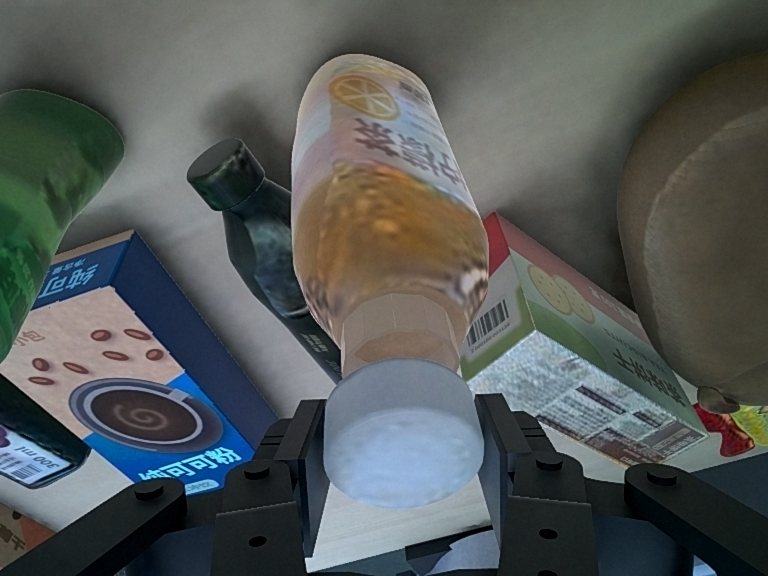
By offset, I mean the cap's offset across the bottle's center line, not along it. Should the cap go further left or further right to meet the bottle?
right
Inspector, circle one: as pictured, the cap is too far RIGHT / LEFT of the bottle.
Left
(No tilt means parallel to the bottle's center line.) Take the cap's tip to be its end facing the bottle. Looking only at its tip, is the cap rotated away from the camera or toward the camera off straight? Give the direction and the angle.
Away from the camera, 5°
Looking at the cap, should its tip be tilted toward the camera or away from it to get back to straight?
toward
